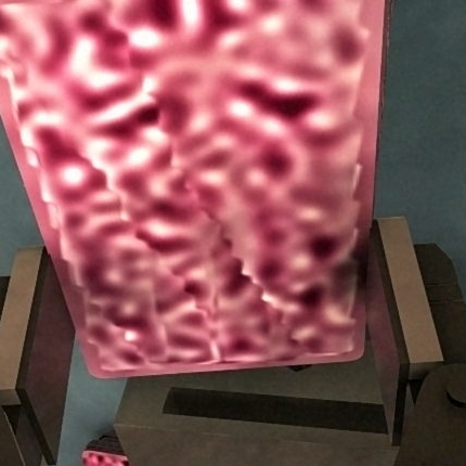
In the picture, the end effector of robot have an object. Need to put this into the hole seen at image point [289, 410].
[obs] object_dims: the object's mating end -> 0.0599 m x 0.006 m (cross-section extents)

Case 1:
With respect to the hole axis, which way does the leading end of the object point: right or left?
Left

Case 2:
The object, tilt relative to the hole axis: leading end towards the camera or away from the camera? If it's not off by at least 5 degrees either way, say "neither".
neither

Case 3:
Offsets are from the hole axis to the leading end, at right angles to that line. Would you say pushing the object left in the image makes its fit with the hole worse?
Yes

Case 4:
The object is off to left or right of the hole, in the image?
Left

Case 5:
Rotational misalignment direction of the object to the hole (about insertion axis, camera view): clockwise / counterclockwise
counterclockwise

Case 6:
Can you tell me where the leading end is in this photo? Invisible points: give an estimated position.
(224, 360)

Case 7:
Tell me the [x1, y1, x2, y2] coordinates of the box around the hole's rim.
[161, 386, 425, 437]

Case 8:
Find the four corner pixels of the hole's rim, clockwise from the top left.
(169, 386), (425, 407), (424, 437), (161, 413)

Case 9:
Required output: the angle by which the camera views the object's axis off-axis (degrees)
38 degrees

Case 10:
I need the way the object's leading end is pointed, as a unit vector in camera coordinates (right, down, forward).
[0.10, 0.66, 0.74]

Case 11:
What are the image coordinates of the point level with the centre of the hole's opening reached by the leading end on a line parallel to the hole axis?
(236, 416)
